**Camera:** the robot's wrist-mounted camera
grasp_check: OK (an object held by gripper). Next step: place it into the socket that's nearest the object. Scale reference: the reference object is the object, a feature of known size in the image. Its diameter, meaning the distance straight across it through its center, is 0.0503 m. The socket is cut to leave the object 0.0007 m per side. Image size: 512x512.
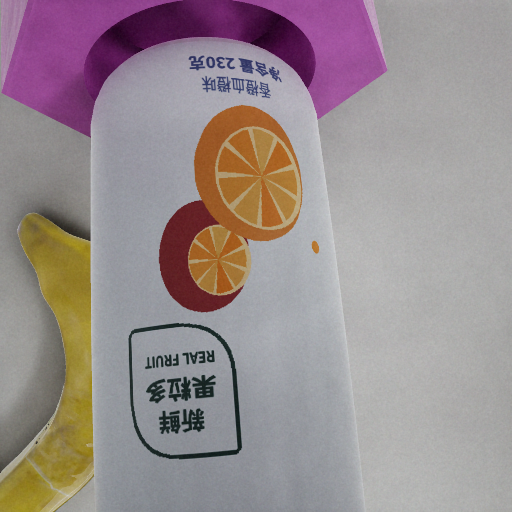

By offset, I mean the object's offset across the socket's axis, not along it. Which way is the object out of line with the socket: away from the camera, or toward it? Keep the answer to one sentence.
It is out of line away from the camera.
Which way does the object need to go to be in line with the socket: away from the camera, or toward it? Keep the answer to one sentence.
It needs to go toward the camera.
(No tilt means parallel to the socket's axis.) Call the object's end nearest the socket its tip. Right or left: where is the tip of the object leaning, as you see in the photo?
right
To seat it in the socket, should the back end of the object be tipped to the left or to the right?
right
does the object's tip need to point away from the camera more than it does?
no
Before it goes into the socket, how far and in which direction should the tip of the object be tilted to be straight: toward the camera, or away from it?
2° toward the camera
